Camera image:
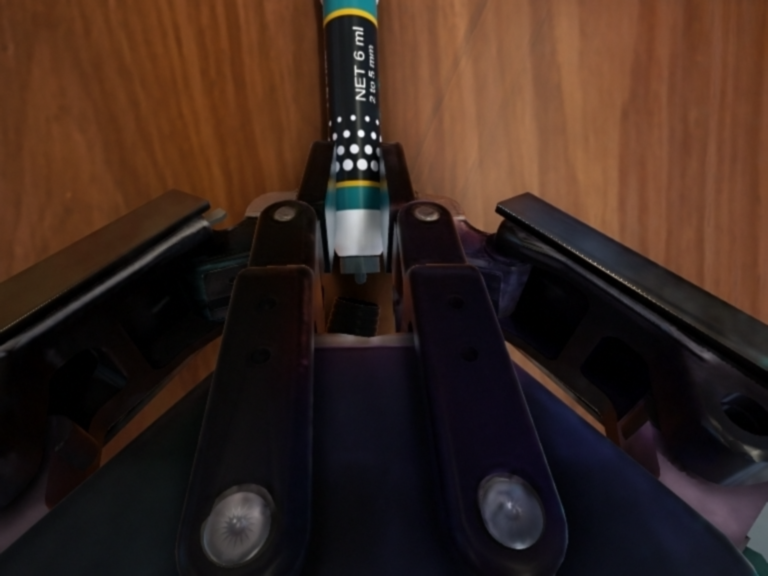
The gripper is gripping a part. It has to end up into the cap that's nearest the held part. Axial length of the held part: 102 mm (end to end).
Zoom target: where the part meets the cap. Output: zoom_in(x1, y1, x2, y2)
zoom_in(280, 140, 490, 350)
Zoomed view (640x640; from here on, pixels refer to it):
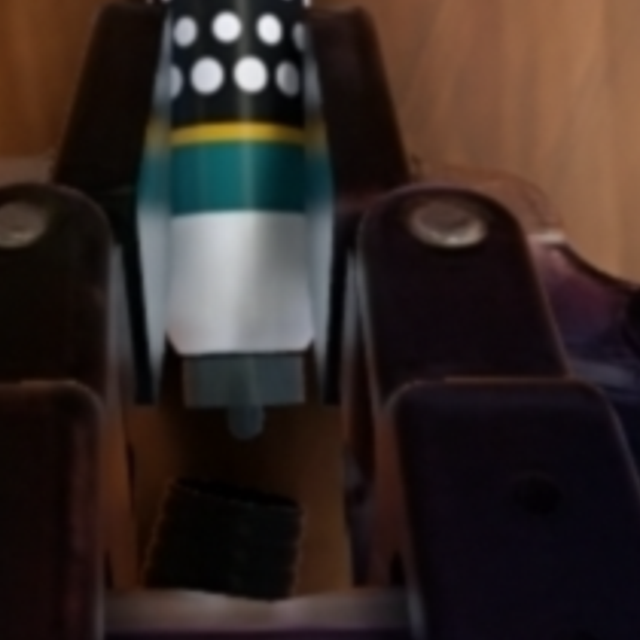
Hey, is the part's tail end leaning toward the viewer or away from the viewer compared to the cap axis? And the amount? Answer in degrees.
1 degree away
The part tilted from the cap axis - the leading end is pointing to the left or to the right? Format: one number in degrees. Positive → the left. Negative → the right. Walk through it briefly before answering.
Leading end at [246, 438]
30 mm back along its center line: [234, 154]
If it were straight, that would be at [302, 160]
The difference has a component of 68.0 px to the left
At about 9.53 px/mm, that's 68.0 / 9.53 = 7.1 mm
Its tail end leans asin(7.1 / 30) = 14° that way, so its leading end points to the right
Answer: -14
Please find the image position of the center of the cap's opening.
[237, 493]
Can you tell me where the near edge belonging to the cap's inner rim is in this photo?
[235, 501]
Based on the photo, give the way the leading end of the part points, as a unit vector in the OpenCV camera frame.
[0.04, 1.00, 0.07]
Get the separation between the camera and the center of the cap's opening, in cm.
12.3 cm
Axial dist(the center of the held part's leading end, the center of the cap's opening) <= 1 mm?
no
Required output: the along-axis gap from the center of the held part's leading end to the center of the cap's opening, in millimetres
6.0
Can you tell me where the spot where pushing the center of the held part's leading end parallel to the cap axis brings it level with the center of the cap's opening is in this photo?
[235, 492]
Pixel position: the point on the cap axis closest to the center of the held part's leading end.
[248, 439]
